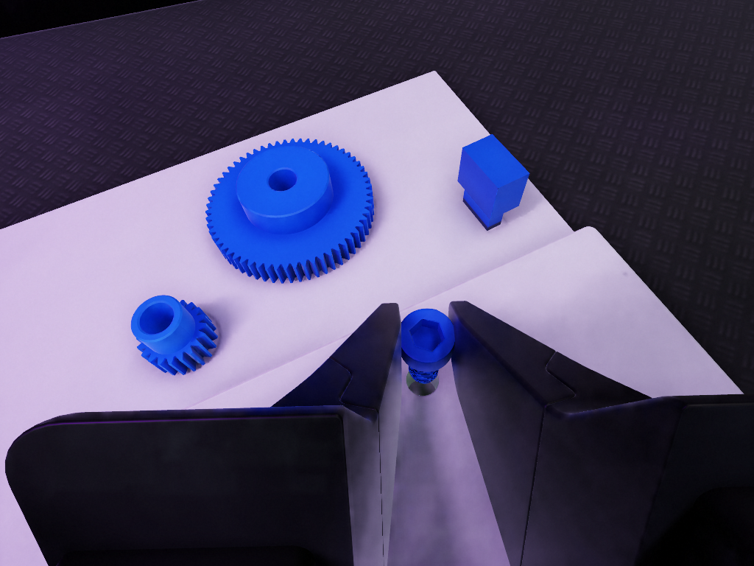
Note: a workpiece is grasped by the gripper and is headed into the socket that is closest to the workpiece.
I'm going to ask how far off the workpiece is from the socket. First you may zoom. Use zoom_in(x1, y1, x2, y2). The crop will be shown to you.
zoom_in(370, 300, 480, 410)
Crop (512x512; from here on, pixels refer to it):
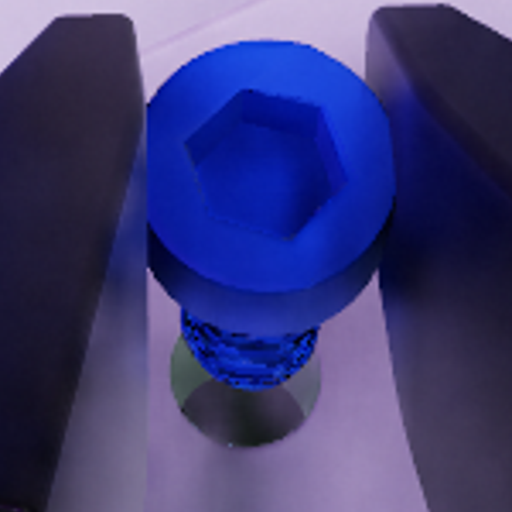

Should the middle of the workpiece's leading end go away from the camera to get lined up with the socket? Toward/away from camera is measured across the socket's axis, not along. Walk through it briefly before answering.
Leading end at [249, 320], socket at [245, 371]
Gap along the axis ≈ 3.8 mm
Pushed straight in, it lands at [248, 341]
Its miss has a component of 30.2 px away from the camera
Scale that way ≈ 15.91 px/mm
Offset = 30.2 / 15.91 = 1.9 mm
Final answer: no

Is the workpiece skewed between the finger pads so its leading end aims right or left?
right

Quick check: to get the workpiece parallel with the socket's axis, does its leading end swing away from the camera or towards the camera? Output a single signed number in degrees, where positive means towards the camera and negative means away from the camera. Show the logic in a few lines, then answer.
Leading end at [249, 320]
20 mm back along its center line: [256, 219]
If it were straight, that would be at [257, 190]
The difference has a component of 28.1 px towards the camera
At about 18.2 px/mm, that's 28.1 / 18.2 = 1.5 mm
Its top leans asin(1.5 / 20) = 4° that way, so its leading end points away from the camera
Final answer: 4
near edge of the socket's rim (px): [241, 445]
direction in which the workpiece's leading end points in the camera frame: [0.07, 0.43, 0.90]
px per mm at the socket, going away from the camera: 16.0
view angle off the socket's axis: 18°
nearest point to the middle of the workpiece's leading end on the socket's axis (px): [246, 351]
